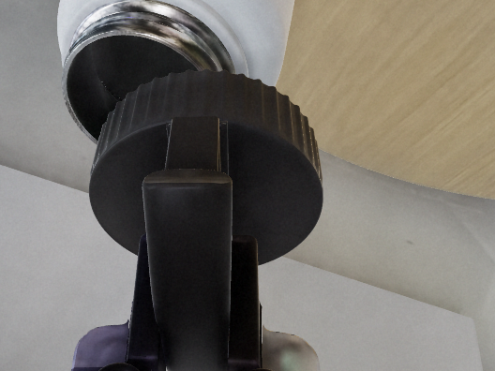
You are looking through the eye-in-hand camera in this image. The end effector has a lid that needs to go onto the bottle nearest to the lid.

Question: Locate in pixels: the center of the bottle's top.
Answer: [138, 107]
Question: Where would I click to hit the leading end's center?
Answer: [205, 160]
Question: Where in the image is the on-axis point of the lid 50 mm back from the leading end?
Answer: [198, 297]
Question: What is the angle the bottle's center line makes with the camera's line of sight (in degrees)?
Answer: 42°
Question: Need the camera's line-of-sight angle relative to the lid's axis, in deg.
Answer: 44°
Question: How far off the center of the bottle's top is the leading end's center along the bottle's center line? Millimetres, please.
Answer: 16 mm
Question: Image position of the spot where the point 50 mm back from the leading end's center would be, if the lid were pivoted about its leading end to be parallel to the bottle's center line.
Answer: [165, 292]
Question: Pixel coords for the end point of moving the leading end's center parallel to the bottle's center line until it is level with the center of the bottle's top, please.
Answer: [215, 127]
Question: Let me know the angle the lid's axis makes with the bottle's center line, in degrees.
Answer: 10°
